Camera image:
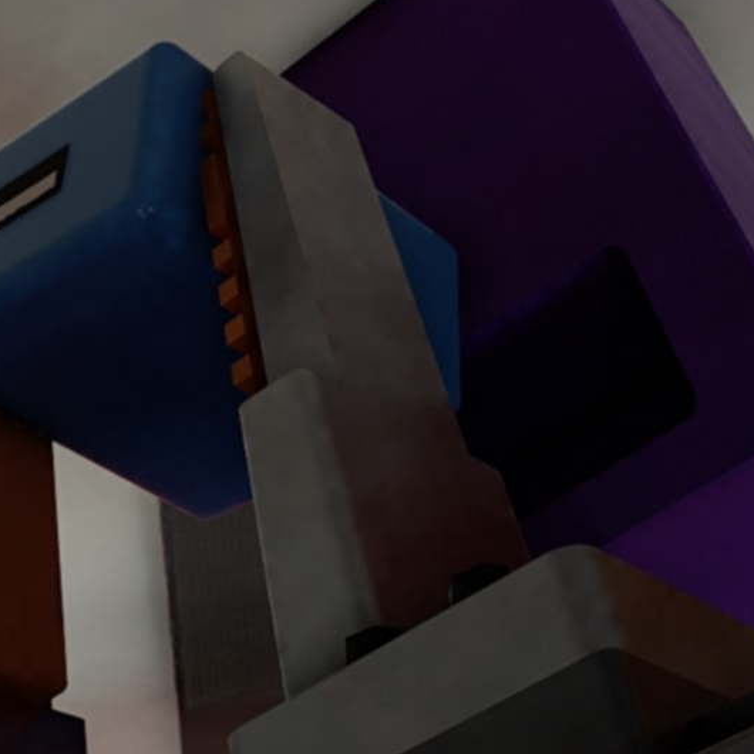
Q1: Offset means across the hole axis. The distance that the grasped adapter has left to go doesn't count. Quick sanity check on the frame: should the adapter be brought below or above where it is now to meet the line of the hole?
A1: Above
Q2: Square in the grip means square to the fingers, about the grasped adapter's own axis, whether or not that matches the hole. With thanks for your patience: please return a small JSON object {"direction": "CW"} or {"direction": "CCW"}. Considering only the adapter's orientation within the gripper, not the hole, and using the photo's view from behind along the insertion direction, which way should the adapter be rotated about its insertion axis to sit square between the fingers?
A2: {"direction": "CCW"}
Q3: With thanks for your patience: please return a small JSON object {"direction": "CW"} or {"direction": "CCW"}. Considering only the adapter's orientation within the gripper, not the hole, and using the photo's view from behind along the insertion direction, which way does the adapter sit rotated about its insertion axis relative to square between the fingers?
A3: {"direction": "CW"}
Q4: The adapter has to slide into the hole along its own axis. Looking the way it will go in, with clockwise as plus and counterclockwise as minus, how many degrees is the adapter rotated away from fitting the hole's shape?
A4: +14°
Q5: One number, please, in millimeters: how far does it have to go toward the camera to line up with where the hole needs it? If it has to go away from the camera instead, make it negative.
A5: +11 mm
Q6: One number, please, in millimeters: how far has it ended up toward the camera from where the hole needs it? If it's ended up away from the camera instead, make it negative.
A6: -11 mm
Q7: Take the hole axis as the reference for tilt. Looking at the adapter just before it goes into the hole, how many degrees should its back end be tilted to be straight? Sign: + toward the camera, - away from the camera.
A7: +8°
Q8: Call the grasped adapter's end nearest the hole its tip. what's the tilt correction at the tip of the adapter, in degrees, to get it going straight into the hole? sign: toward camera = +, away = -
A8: -8°
